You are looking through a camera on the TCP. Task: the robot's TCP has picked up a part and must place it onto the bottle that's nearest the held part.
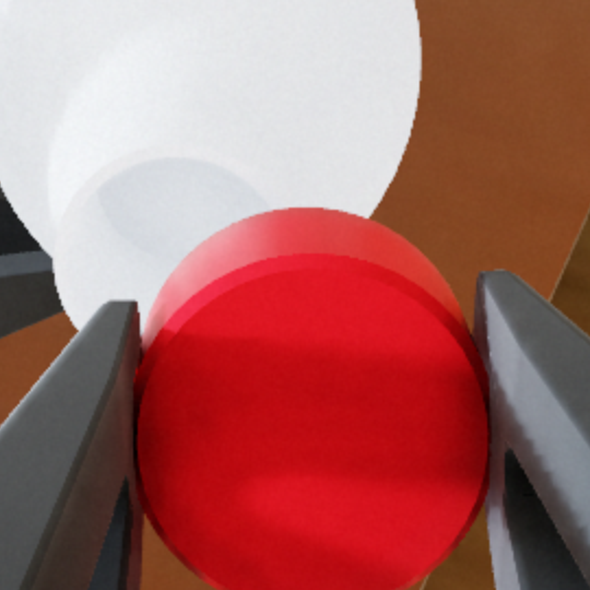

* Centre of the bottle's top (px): (176, 262)
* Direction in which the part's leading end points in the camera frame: [0.00, -0.07, 1.00]
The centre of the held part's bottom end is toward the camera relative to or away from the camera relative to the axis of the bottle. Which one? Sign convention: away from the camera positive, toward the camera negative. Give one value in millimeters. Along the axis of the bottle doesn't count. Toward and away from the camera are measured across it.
7
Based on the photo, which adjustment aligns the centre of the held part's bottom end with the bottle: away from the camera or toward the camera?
Toward
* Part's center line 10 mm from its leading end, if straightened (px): (311, 423)
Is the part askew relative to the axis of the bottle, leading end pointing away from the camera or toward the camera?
Away
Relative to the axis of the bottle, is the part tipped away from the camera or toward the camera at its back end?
Toward
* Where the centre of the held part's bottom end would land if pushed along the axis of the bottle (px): (299, 323)
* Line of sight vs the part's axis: 21 degrees
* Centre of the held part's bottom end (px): (305, 369)
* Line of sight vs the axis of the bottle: 22 degrees
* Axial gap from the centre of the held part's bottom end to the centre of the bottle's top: 10 mm
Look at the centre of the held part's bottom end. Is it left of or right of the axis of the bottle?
Right
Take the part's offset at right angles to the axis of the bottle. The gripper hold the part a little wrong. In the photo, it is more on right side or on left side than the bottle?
Right side
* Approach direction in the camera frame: [-0.01, -0.16, 0.99]
